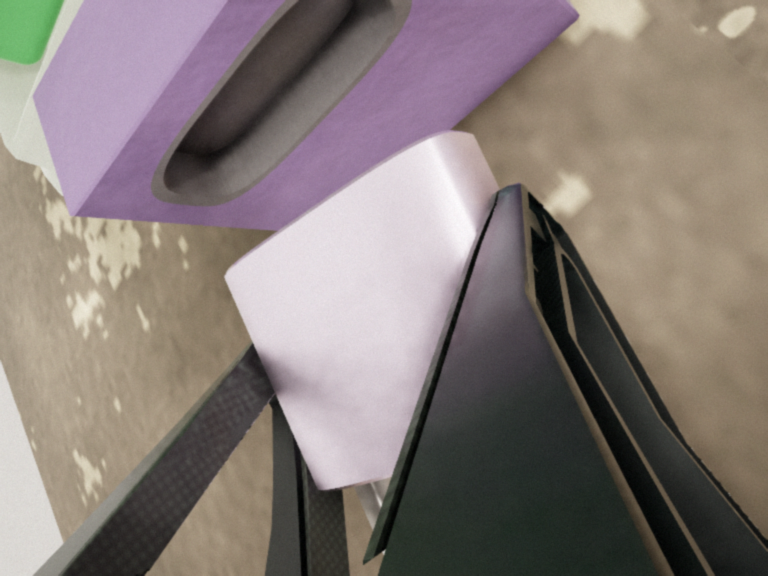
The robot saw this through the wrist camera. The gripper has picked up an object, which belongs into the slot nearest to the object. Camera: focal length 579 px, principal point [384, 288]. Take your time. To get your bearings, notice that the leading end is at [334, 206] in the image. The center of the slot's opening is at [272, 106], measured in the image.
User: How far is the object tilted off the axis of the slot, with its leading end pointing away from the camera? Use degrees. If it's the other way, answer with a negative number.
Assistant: -12
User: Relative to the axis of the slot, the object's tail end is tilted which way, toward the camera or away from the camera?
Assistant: away
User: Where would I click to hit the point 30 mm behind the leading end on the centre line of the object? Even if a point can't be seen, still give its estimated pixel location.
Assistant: [406, 363]
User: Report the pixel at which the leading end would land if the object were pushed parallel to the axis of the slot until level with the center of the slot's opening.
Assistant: [284, 100]
